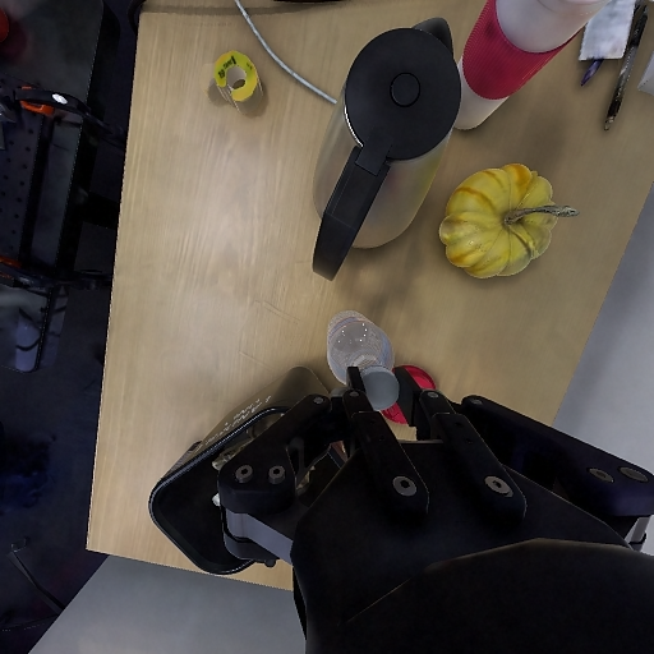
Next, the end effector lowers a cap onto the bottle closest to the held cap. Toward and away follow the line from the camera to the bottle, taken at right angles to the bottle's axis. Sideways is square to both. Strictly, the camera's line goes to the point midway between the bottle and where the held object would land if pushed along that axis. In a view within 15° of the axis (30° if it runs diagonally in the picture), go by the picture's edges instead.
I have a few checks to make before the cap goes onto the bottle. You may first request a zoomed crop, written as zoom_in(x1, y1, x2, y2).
zoom_in(290, 290, 420, 420)
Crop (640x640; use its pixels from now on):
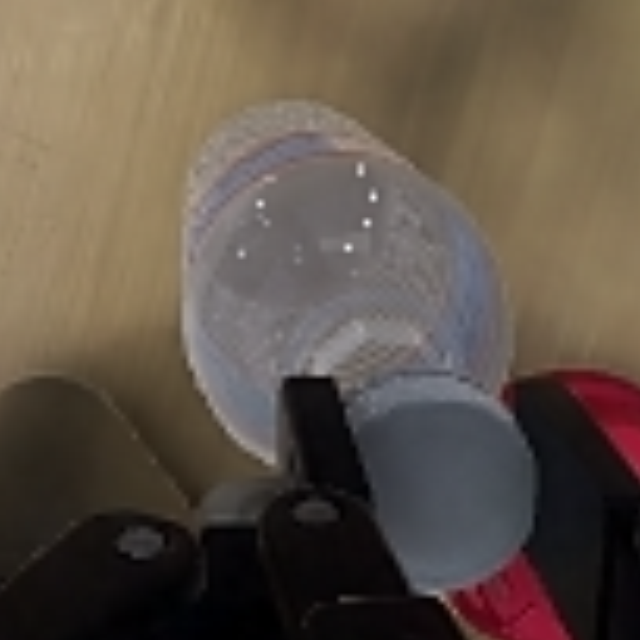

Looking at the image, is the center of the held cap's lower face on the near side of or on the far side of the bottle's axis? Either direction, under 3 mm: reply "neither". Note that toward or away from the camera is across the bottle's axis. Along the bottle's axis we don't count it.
neither

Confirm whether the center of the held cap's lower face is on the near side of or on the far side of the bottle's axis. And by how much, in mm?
far side, 1.7 mm

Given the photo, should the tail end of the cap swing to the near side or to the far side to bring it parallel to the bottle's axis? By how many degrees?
far side, 1°
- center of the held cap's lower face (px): (418, 462)
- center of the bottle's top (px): (384, 401)
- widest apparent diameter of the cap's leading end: 207 px
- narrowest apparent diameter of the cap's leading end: 194 px
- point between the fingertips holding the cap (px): (418, 440)
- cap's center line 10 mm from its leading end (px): (432, 490)
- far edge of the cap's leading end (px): (460, 549)

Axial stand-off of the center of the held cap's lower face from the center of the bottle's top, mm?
Unclear from this far: probably 12 to 32 mm. A closer look would help.
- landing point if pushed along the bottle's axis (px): (392, 409)
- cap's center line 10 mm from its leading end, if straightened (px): (432, 491)
